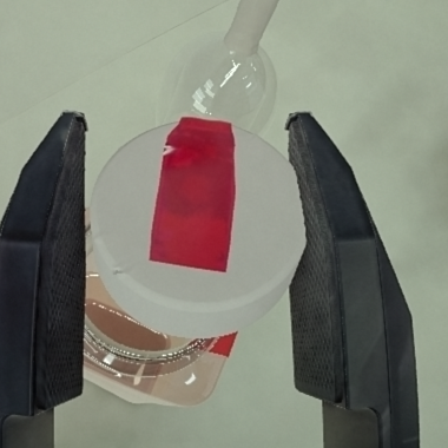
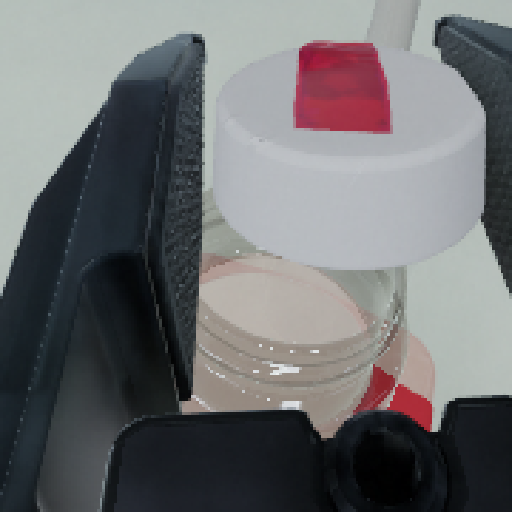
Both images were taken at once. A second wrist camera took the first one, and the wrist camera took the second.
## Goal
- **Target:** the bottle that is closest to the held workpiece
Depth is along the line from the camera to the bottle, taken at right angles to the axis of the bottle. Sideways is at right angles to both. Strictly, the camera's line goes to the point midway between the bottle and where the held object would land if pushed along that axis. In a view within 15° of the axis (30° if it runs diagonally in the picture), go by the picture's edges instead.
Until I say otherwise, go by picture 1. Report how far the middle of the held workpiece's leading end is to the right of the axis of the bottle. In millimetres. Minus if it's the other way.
4.1
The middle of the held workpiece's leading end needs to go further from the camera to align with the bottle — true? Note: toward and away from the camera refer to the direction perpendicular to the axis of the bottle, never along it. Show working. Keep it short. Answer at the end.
Picture 1: leading end at (197, 238), bottle at (151, 275)
Picture 2: leading end at (347, 178), bottle at (290, 248)
Let g be the gap along the axis, d the offset away from picture 1's camera, and s the offset to the right in picture 1
s ≈ 4.1 mm
In picture 1 it looks 10.3 mm out along the axis: 0.3 g + 0.95 d - 0.07 s = 10.3
In picture 2 it looks 11.6 mm out along the axis: 0.73 g + 0.66 d - 0.19 s = 11.6
Solving: g = 9.6 mm, d = 8.1 mm
Answer: No
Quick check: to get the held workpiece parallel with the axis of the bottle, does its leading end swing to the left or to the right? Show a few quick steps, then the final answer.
Leading end at (197, 238)
10 mm back along its center line: (199, 214)
If it were straight, that would be at (209, 219)
The difference has a component of 10.8 px to the left
At about 5.66 px/mm, that's 10.8 / 5.66 = 1.9 mm
Its rear end leans asin(1.9 / 10) = 11° that way, so its leading end points to the right
Answer: Left
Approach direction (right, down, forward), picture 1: [-0.24, 0.58, 0.78]
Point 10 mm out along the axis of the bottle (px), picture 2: (301, 195)
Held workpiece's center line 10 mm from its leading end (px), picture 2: (348, 119)
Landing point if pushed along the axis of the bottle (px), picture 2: (335, 227)
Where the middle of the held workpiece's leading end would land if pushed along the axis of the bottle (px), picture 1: (186, 254)
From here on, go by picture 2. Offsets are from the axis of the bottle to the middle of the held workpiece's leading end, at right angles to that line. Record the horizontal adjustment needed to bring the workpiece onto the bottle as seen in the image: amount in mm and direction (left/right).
6.0 mm left
